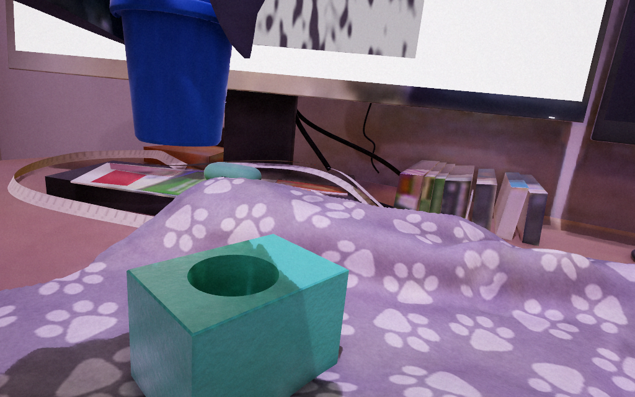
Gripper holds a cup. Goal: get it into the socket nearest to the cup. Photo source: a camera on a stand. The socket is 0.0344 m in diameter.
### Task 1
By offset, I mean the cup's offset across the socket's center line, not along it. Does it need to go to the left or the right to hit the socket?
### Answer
right
